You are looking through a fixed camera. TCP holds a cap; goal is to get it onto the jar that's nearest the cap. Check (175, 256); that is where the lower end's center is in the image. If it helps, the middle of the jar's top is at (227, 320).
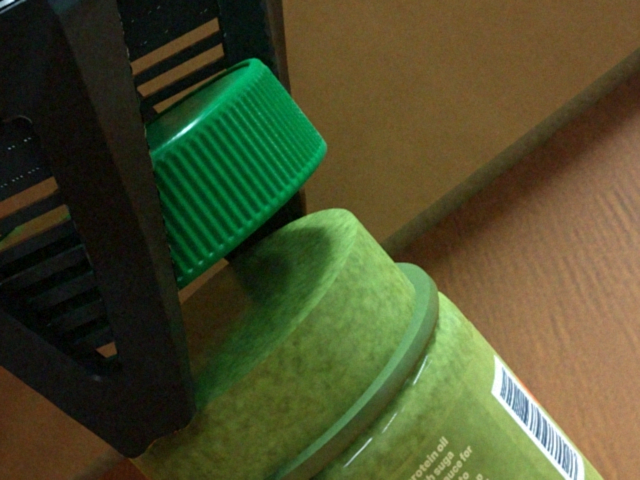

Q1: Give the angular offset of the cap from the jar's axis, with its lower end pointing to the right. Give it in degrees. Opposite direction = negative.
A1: -5
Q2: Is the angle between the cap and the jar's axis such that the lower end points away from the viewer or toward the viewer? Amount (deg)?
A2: toward, 6°
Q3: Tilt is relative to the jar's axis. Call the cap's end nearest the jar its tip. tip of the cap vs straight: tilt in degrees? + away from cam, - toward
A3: -6°
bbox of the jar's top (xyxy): [102, 207, 357, 440]
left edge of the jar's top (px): (102, 432)
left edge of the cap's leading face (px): (24, 372)
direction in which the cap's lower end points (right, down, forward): [0.59, 0.79, 0.19]
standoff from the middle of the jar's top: 15.4 mm
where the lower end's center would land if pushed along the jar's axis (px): (230, 317)
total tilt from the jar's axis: 8°
